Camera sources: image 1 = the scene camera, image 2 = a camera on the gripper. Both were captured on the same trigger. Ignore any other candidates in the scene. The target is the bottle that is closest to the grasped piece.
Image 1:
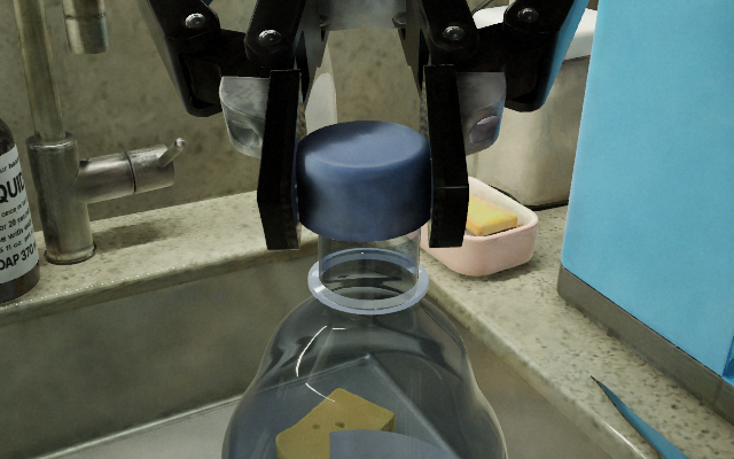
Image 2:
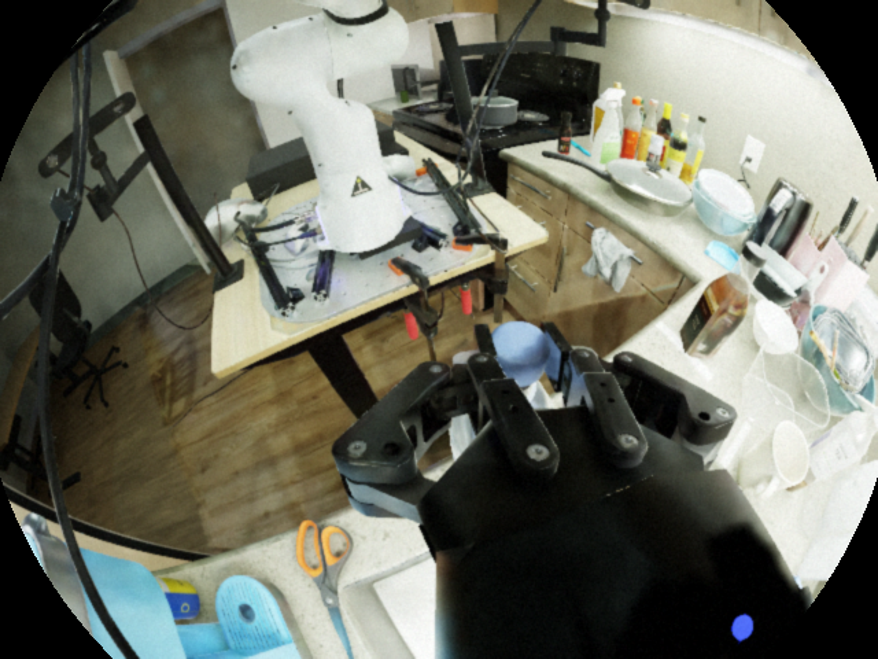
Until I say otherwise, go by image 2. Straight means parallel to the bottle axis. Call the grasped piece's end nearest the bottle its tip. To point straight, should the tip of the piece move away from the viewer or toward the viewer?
away
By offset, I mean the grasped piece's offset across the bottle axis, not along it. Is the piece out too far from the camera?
Yes
